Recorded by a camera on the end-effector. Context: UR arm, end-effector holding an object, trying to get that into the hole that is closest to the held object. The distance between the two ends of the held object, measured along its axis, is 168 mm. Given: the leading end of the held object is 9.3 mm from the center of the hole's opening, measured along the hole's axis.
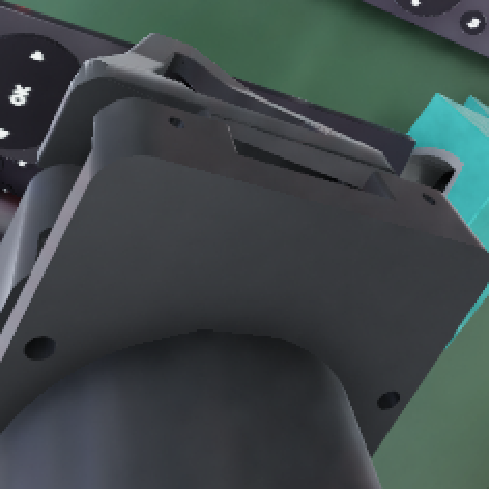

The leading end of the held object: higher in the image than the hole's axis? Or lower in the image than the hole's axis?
higher

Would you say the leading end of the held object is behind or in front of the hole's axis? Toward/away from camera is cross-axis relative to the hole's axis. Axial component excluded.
behind

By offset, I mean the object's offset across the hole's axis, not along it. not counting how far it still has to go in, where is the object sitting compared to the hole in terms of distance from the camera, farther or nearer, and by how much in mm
farther, 4 mm

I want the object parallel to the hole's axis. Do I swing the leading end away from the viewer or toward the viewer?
away

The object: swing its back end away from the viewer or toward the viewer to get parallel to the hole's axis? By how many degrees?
toward, 16°
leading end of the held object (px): (379, 180)
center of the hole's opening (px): (401, 205)
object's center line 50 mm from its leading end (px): (257, 145)
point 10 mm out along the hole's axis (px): (384, 200)
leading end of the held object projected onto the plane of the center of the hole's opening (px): (394, 185)
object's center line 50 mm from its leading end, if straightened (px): (282, 151)
